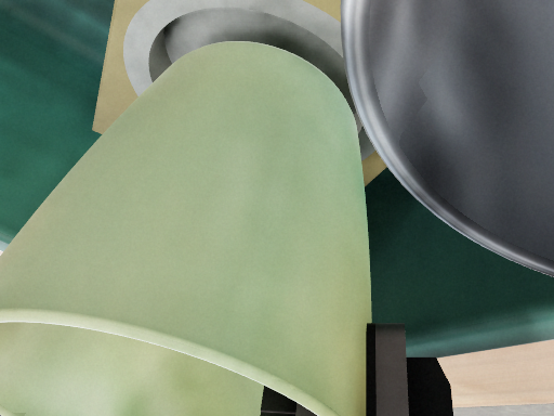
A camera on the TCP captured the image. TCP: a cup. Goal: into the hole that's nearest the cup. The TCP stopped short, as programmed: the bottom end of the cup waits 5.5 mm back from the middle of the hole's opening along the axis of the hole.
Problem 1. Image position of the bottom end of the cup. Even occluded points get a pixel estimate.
x=257, y=122
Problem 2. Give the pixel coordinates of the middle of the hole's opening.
x=255, y=97
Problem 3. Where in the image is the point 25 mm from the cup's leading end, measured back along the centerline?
x=233, y=193
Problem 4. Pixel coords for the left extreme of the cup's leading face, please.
x=162, y=88
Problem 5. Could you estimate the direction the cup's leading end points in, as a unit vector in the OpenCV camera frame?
[0.21, -0.76, 0.61]
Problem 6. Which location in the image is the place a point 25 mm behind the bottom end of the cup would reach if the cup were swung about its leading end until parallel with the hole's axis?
x=231, y=200
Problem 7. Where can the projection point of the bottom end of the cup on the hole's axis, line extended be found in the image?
x=249, y=112
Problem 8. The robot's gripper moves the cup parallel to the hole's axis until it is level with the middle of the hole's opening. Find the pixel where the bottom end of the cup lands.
x=262, y=106
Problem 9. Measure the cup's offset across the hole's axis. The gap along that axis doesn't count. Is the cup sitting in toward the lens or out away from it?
out
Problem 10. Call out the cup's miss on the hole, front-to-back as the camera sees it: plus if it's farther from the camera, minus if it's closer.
+2.8 mm
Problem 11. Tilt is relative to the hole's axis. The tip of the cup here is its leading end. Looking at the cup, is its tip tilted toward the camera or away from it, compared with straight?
away
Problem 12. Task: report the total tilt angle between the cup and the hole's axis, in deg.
8
